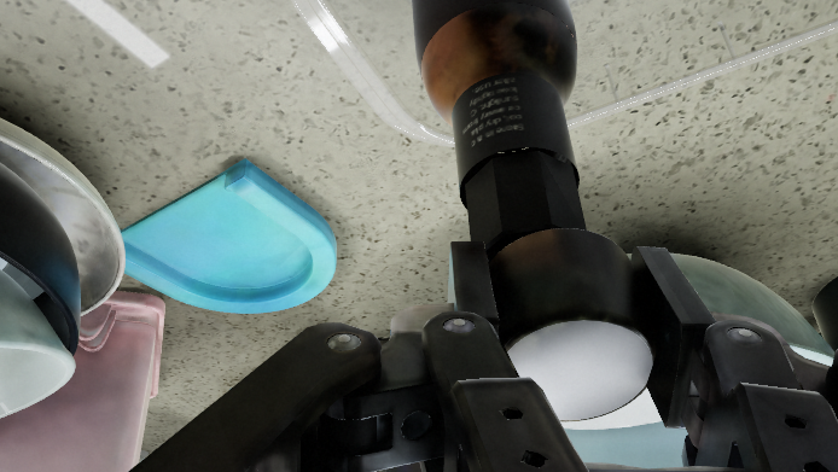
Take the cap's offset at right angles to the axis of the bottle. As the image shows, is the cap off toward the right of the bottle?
Yes
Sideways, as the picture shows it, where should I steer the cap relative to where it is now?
Further left
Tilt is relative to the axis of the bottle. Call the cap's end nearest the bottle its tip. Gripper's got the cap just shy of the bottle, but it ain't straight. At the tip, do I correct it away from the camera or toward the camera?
Toward
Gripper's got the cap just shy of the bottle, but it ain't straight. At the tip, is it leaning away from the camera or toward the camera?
Away
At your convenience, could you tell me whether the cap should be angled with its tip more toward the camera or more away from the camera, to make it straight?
Toward
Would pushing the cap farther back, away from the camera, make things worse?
No
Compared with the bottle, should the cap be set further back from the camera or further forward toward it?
Further back
